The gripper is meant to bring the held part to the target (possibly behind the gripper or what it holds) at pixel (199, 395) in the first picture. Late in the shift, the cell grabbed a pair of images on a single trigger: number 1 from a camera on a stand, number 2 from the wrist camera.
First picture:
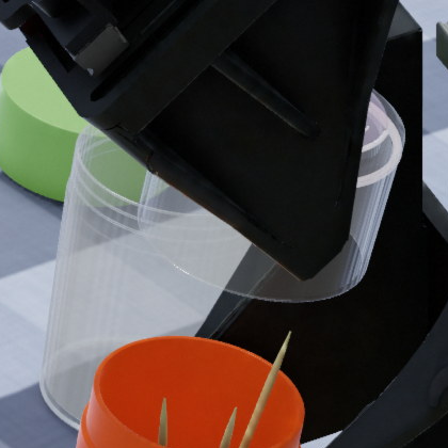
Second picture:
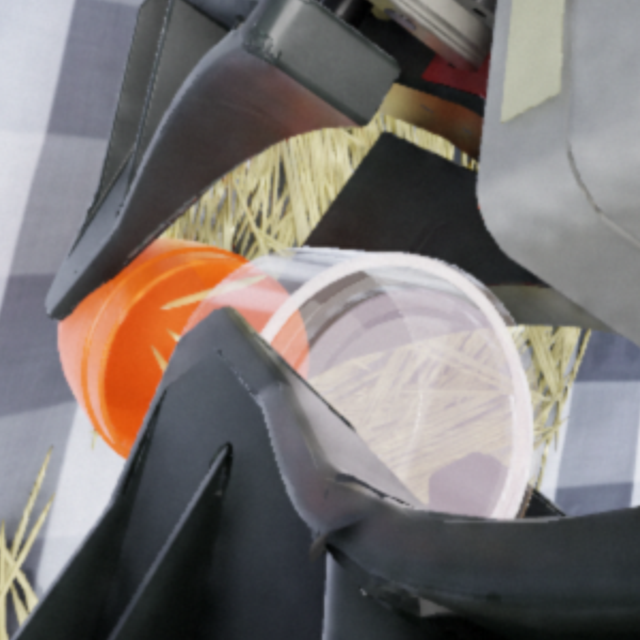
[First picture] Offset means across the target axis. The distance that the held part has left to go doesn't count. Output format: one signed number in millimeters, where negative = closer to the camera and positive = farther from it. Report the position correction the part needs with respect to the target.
-2.8
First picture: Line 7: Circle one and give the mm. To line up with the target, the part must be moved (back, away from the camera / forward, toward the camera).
Forward, toward the camera, 2.8 mm
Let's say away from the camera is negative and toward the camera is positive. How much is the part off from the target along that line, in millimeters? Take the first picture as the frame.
-2.8 mm
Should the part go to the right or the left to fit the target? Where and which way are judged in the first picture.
It should go to the left.
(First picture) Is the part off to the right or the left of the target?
It's off to the right.
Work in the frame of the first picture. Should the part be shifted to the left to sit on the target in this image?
Yes
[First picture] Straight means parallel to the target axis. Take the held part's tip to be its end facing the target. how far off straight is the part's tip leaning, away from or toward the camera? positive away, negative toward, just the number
-2°
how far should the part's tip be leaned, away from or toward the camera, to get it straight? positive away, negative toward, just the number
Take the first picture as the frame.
+2°
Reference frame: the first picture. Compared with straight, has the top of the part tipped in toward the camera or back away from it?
It has tipped 2 degrees back away from the camera.
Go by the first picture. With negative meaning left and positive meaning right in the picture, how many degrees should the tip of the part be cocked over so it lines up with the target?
3°
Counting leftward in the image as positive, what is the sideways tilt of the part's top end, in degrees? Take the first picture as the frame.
-3°
